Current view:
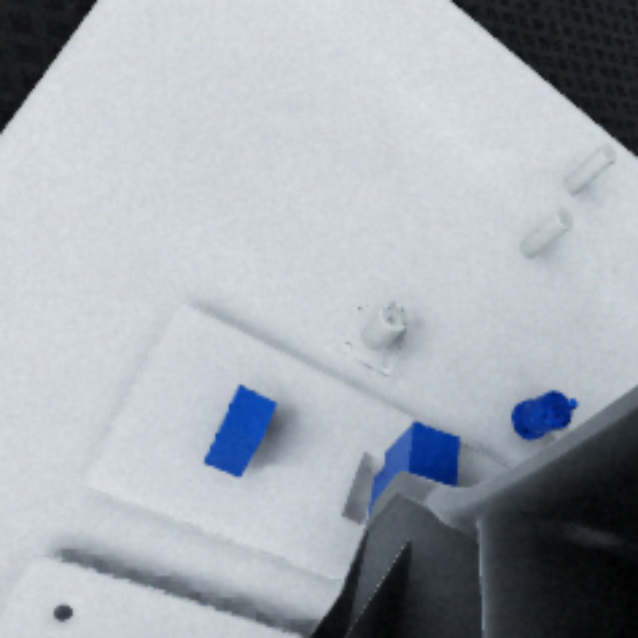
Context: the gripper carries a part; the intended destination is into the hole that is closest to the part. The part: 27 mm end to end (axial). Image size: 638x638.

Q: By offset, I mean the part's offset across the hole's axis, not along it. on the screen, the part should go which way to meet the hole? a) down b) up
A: b
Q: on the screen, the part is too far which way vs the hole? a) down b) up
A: a
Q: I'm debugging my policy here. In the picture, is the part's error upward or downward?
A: Downward
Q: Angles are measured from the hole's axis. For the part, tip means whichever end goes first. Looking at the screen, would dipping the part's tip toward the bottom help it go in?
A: No
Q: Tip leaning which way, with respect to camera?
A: Toward the camera.
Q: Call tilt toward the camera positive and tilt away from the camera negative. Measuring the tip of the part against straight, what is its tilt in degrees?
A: +4°
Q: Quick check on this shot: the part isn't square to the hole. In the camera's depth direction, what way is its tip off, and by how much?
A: Toward the camera, 4°
